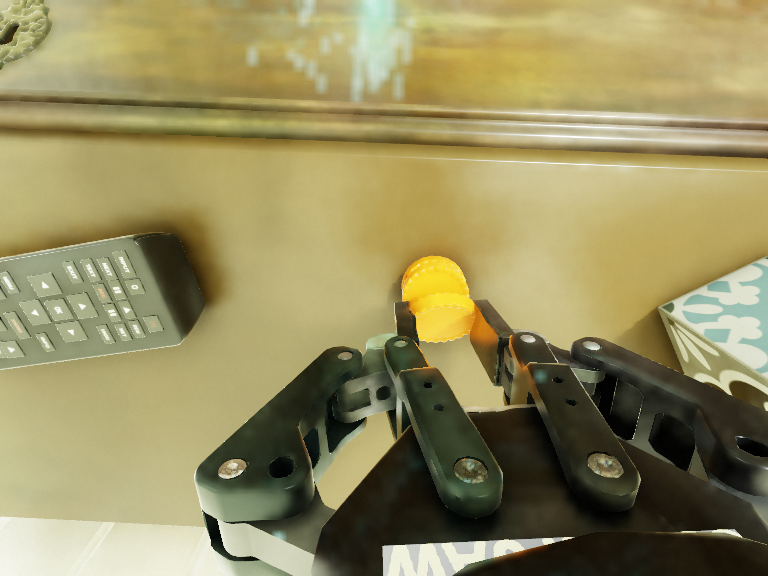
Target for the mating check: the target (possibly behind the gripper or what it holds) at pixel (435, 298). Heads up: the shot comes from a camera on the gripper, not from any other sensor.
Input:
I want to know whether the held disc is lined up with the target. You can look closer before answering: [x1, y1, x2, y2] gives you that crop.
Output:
[360, 240, 510, 390]
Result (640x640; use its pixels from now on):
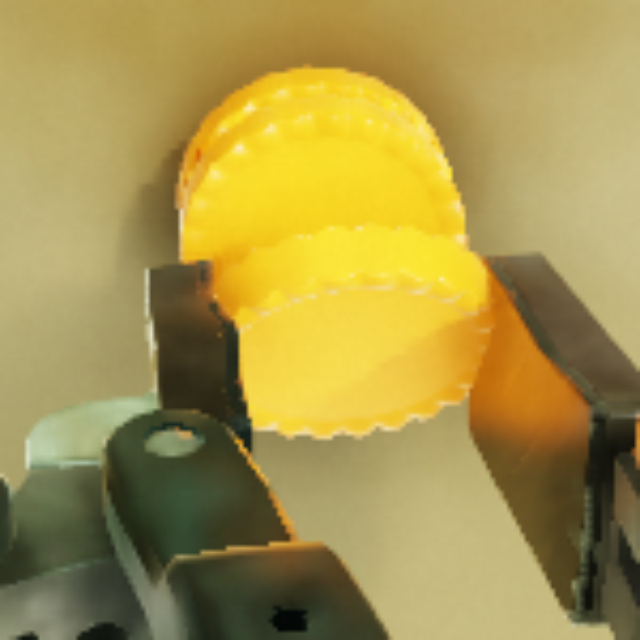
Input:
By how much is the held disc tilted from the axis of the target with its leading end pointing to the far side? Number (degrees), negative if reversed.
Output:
-29.2
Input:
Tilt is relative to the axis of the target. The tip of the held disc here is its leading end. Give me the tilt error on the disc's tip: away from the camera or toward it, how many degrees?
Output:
Toward the camera, 29.2°
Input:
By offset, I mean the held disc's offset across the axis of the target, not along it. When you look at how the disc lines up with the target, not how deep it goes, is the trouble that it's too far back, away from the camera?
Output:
Yes
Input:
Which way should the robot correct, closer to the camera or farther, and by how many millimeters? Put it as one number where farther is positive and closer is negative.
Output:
-3.2 mm
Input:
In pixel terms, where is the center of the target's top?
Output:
[323, 248]
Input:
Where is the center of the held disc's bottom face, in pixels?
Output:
[342, 311]
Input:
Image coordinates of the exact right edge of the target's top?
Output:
[466, 214]
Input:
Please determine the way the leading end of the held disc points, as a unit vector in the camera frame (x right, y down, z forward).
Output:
[-0.04, -0.79, 0.61]
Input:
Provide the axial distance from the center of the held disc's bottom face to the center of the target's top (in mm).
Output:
9.5 mm
